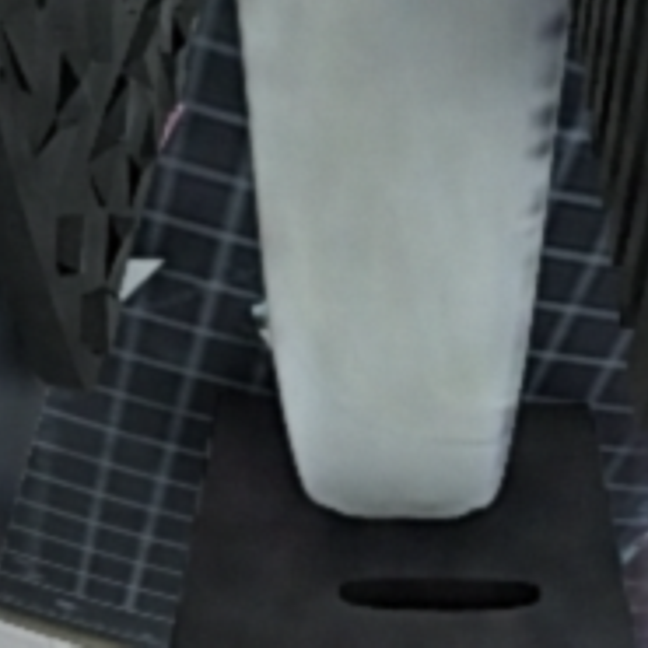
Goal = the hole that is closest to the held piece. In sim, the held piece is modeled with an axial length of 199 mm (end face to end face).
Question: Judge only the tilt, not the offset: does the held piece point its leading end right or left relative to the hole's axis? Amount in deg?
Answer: 0 degrees

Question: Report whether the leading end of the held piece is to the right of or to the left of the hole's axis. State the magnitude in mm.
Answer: Left, 5.6 mm

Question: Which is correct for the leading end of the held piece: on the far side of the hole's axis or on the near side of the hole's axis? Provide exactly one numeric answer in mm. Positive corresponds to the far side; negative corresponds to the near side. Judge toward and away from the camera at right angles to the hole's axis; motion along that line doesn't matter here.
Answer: 8.1

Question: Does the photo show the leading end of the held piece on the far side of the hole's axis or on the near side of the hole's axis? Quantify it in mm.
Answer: Far side, 8.1 mm

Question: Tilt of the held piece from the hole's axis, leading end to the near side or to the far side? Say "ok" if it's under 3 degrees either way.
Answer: Far side

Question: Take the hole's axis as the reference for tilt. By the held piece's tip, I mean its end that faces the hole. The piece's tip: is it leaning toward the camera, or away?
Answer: away
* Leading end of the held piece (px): (401, 513)
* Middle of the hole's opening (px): (439, 595)
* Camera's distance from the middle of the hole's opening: 15.8 cm

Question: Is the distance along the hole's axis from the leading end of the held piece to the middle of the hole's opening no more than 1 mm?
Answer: No
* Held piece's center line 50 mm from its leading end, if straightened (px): (413, 235)
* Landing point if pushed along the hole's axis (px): (399, 546)
